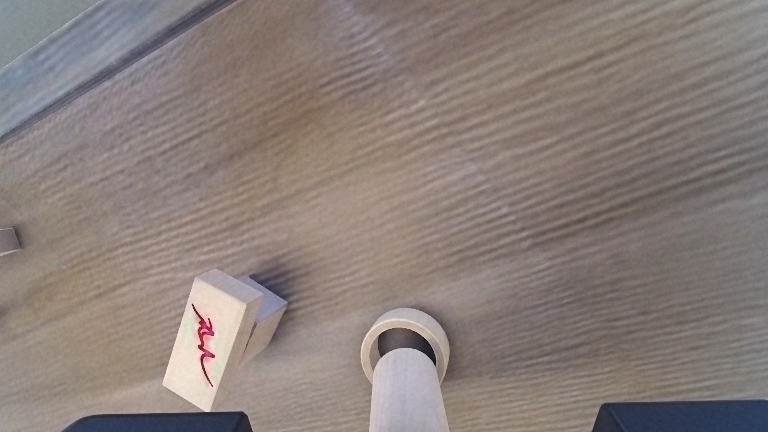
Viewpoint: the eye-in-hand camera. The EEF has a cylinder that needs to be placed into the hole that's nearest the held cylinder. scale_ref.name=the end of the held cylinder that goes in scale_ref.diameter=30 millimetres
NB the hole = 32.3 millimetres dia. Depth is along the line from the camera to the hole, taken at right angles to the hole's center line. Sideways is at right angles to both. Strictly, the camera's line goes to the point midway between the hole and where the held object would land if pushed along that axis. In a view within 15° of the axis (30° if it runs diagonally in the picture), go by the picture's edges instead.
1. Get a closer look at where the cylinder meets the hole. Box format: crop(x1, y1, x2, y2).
crop(320, 262, 490, 432)
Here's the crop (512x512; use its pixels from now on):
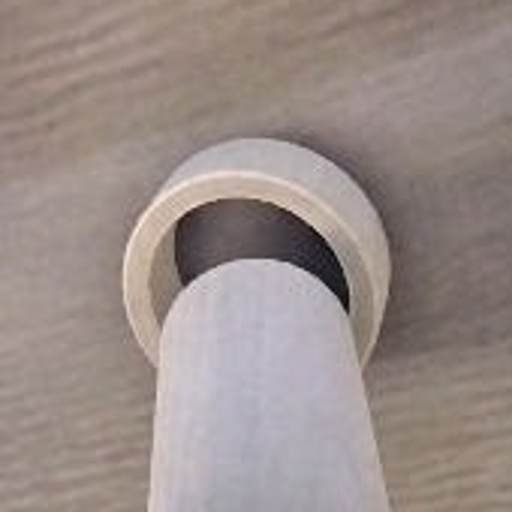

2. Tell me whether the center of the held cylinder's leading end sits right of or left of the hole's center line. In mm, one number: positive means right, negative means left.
4.7

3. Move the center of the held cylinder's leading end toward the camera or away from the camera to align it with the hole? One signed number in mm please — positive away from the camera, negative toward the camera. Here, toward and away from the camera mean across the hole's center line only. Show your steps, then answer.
Leading end at [256, 349], hole at [246, 297]
Gap along the axis ≈ 5.3 mm
Pushed straight in, it lands at [264, 332]
Its miss has a component of 22.7 px away from the camera
Scale that way ≈ 5.66 px/mm
Offset = 22.7 / 5.66 = 4.0 mm
Final answer: -4.0

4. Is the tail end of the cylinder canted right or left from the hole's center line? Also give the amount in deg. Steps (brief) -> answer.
Leading end at [256, 349]
30 mm back along its center line: [264, 471]
If it were straight, that would be at [208, 464]
The difference has a component of 54.2 px right
At about 7.79 px/mm, that's 54.2 / 7.79 = 7.0 mm
Its tail end leans asin(7.0 / 30) = 13° that way, so its leading end points left
Final answer: 13 degrees right

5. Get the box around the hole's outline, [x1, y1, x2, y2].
[146, 198, 351, 396]

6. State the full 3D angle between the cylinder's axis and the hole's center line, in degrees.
14
